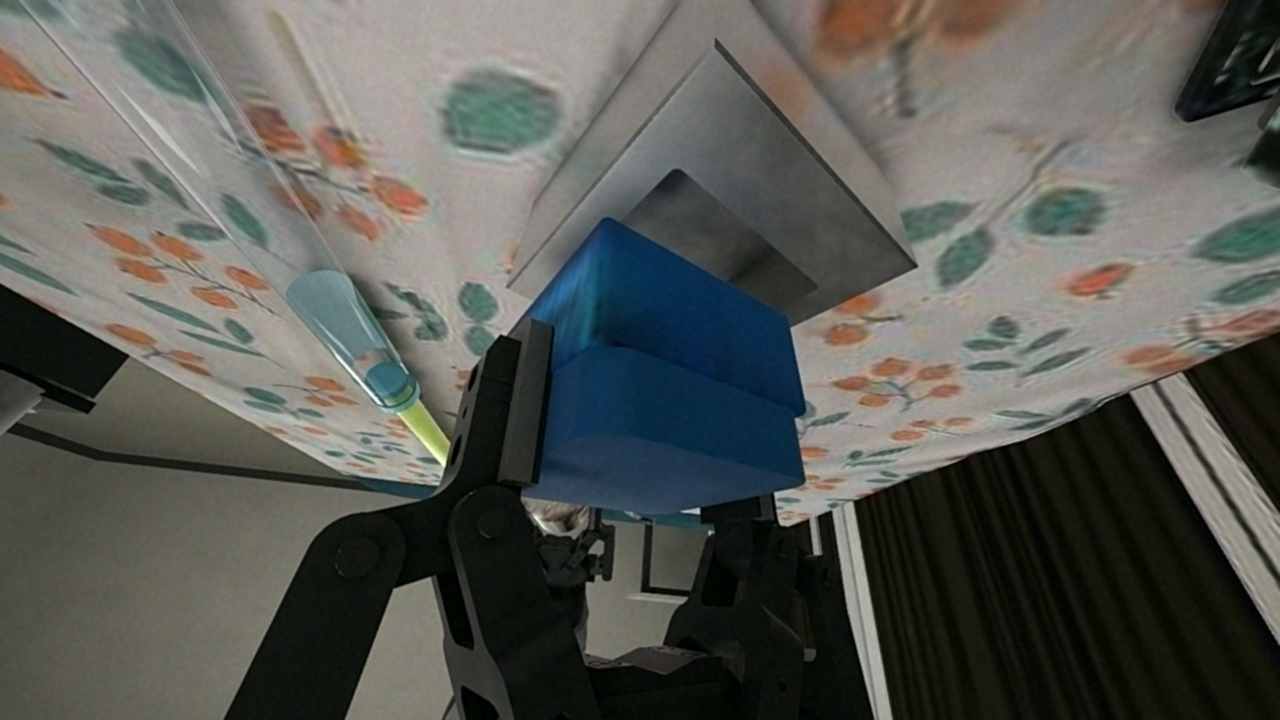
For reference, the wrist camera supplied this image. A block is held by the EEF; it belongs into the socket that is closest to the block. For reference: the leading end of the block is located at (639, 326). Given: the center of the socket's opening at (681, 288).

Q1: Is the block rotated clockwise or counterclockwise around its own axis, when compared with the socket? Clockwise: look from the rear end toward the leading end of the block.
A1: Counterclockwise
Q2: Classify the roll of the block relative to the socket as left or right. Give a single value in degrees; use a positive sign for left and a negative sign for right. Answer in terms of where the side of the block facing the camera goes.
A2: +2.9
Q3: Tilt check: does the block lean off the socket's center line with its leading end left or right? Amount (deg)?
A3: 3.8° left
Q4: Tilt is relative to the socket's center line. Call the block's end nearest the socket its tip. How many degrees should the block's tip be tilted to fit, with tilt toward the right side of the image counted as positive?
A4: 3.8°
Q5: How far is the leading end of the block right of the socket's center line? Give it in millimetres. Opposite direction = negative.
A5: -12.9
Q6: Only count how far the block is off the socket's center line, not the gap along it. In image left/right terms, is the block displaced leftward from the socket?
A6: Yes
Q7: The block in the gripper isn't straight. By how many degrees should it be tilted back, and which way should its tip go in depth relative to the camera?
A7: 1.9°, tip away from the camera
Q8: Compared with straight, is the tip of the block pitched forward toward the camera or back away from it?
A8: The tip is pitched forward toward the camera.
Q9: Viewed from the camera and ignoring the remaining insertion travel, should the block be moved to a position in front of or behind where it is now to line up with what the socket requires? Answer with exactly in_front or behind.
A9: behind
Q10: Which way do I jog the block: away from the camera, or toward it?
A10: away
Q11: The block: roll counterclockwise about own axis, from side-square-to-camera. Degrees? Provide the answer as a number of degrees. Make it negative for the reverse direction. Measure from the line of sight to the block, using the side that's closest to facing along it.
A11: -35.4
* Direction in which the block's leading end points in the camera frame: [0.01, -0.87, 0.49]
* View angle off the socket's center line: 48.7°
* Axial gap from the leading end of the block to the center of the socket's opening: 21.3 mm
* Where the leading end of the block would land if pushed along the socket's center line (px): (644, 274)
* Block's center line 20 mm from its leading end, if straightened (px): (634, 383)
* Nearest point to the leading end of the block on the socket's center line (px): (679, 339)
